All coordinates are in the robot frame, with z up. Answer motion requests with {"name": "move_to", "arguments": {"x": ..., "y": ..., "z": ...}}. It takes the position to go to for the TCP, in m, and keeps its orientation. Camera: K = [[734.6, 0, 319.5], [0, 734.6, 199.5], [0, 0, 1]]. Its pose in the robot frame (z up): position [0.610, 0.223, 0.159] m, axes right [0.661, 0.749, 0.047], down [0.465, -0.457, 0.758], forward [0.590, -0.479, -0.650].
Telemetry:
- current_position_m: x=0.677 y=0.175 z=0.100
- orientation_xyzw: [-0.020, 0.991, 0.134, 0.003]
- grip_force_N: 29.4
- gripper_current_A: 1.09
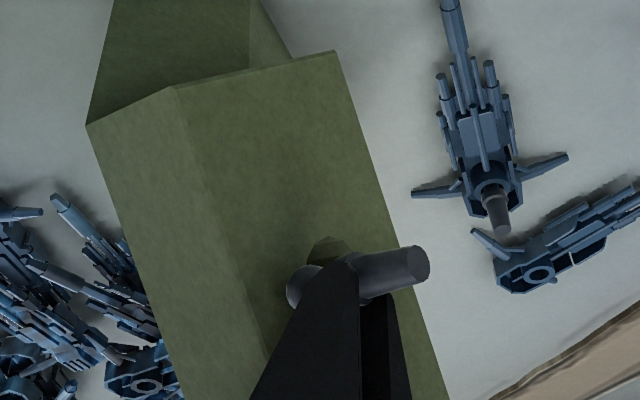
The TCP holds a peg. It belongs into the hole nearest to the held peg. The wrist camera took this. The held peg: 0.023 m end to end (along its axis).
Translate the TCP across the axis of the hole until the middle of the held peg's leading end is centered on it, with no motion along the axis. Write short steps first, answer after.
Now at x=0.677 y=0.175 z=0.100
Move by x=0.010 y=0.003 z=-0.007
x: 0.677 + 0.010 = 0.687
y: 0.175 + 0.003 = 0.178
z: 0.100 - 0.007 = 0.093
Answer: {"name": "move_to", "arguments": {"x": 0.687, "y": 0.178, "z": 0.093}}
